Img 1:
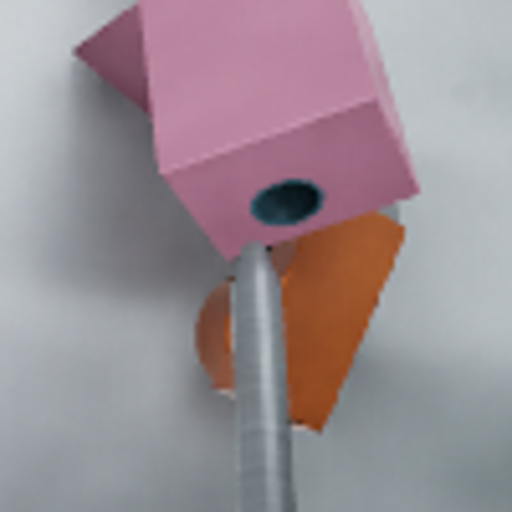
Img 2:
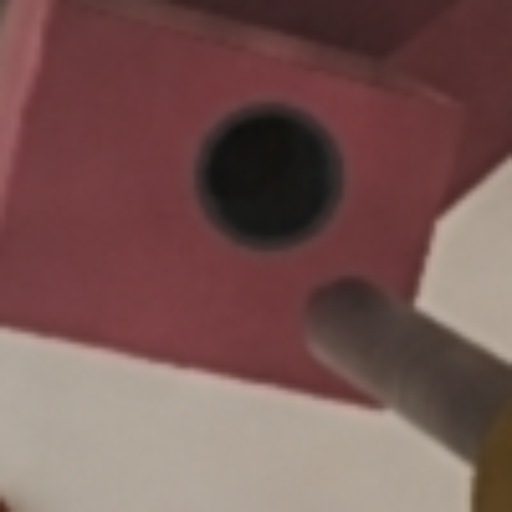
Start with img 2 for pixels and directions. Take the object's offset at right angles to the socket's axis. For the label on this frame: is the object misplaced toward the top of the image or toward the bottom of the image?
Bottom

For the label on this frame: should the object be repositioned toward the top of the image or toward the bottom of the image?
Top

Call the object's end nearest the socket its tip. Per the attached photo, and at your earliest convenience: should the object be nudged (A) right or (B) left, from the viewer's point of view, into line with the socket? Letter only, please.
B

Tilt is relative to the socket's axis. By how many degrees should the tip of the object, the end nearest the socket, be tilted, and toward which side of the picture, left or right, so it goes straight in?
7° to the right

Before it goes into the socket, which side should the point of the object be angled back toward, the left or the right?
It should be angled back toward the right.

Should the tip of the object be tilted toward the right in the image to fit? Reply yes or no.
yes
